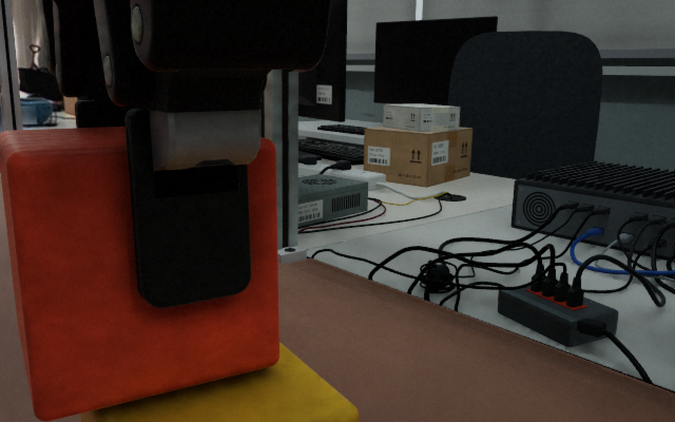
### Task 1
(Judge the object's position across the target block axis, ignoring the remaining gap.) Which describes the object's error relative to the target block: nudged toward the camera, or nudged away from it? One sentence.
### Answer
It's nudged away from the camera.
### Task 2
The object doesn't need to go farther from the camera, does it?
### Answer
No, it doesn't.
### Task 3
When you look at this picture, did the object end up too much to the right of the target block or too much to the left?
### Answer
left
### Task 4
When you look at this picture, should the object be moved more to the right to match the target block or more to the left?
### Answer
right
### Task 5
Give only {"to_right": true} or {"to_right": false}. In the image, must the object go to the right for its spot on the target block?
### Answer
{"to_right": true}
